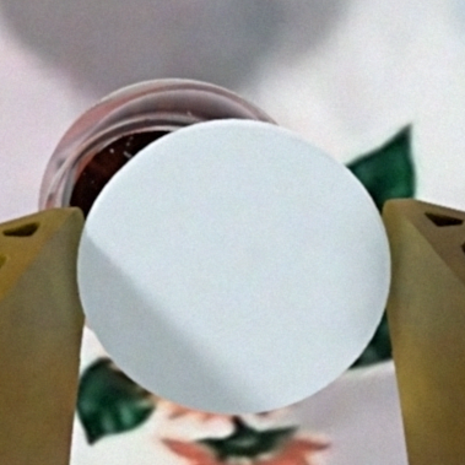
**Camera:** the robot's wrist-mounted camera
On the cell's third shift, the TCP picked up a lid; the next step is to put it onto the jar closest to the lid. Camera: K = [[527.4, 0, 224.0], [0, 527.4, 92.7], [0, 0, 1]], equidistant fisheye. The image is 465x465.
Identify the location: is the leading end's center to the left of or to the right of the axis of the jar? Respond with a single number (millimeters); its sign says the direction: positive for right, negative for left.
+14.6

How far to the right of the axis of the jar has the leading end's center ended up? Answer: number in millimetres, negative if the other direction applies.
+14.6

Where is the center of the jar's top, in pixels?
[161, 247]

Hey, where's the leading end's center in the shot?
[233, 265]

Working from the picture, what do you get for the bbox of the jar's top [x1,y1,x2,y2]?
[39, 118, 291, 360]

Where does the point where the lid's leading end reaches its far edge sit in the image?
[203, 385]

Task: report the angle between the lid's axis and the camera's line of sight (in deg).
19

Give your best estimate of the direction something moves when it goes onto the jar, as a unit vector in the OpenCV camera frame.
[0.02, -0.02, 1.00]

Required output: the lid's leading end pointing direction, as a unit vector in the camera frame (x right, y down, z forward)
[0.01, -0.01, 1.00]

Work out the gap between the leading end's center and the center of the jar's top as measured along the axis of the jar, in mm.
2.4

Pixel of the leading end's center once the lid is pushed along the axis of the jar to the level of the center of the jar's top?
[234, 261]

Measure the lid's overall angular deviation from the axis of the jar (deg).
1
